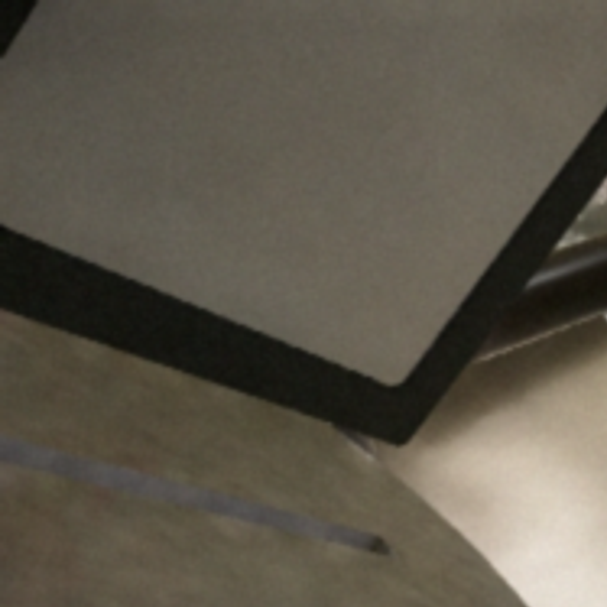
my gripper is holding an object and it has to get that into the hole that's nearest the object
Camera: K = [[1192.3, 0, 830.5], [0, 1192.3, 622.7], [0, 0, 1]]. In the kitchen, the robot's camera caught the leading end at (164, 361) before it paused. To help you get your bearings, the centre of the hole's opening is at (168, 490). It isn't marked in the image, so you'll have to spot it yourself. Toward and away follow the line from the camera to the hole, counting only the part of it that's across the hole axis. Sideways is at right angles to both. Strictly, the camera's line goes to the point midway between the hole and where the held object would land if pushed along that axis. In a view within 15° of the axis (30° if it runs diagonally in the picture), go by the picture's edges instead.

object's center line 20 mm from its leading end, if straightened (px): (278, 200)
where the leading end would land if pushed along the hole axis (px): (85, 473)
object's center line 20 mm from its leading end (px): (277, 199)
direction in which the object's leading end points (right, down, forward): [-0.64, 0.75, 0.16]
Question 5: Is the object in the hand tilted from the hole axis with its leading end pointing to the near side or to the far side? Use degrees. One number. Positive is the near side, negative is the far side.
-0.4
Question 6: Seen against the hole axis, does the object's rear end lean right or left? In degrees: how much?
0.3 degrees left
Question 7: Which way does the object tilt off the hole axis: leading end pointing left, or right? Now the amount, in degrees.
0.3 degrees right
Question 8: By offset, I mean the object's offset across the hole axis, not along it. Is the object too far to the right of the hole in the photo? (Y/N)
N
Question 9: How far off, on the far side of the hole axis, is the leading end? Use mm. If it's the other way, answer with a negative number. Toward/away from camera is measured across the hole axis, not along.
-7.0
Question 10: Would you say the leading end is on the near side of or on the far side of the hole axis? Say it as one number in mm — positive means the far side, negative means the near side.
-7.0
